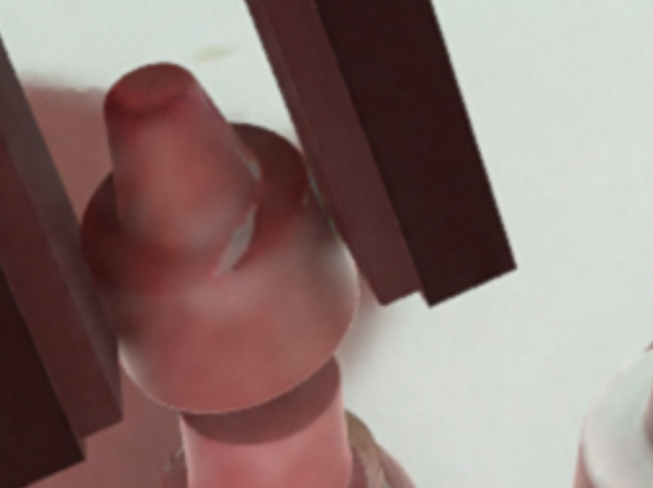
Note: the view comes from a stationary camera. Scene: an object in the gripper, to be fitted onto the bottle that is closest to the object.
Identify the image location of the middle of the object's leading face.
(242, 317)
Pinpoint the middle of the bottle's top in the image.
(259, 384)
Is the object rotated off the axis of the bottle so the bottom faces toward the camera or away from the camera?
Away
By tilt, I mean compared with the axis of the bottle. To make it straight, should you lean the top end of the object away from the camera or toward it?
away
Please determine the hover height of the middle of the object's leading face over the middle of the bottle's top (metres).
0.0055 m
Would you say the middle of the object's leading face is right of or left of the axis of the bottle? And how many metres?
Left, 0.0006 m
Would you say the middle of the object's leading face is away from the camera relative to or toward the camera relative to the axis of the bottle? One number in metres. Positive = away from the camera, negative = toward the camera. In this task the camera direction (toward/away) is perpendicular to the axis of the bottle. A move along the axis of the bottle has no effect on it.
+0.0022
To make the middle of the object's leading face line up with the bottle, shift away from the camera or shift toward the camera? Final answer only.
Toward
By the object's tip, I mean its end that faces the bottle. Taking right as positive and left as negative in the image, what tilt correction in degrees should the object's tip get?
-10°
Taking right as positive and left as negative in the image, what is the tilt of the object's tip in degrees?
10°
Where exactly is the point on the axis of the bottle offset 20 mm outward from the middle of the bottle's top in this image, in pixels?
(234, 192)
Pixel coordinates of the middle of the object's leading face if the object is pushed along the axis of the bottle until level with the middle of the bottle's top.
(249, 366)
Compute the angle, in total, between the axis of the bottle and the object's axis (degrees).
11°
